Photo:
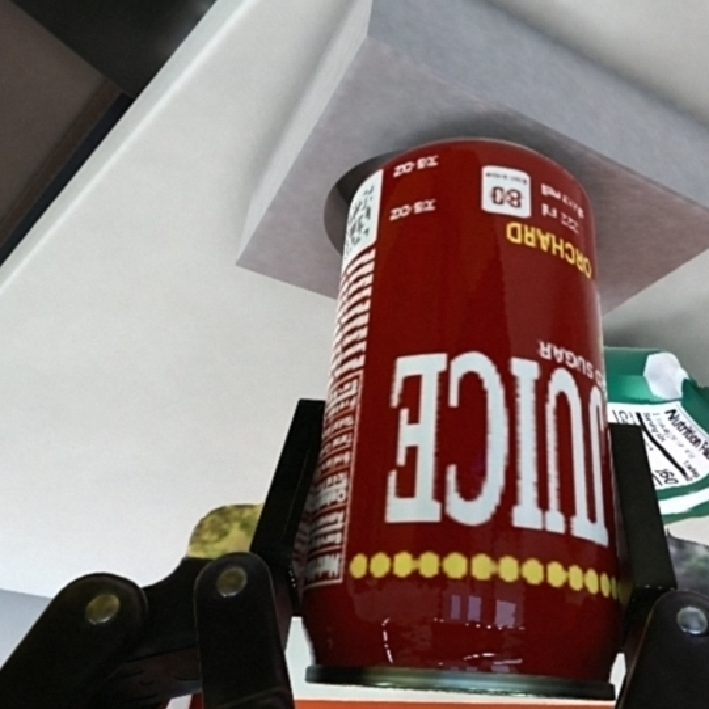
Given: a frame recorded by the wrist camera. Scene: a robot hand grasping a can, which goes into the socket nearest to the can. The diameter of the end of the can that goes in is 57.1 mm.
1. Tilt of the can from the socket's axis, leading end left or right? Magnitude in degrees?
left, 1°
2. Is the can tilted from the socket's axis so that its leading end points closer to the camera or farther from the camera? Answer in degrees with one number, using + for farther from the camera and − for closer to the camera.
-3
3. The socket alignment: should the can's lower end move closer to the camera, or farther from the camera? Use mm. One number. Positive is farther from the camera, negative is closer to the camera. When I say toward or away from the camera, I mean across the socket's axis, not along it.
13.9
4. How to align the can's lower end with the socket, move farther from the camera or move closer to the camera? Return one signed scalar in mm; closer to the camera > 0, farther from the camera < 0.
-13.9
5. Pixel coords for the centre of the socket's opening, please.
(435, 230)
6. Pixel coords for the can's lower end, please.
(469, 205)
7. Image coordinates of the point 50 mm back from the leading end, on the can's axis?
(465, 398)
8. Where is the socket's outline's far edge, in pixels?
(434, 292)
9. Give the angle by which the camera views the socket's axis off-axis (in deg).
51°
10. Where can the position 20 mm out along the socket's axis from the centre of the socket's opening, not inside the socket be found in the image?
(431, 293)
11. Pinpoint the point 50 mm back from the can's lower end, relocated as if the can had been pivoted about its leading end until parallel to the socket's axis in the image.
(462, 392)
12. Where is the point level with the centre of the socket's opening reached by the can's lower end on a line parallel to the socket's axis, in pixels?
(470, 195)
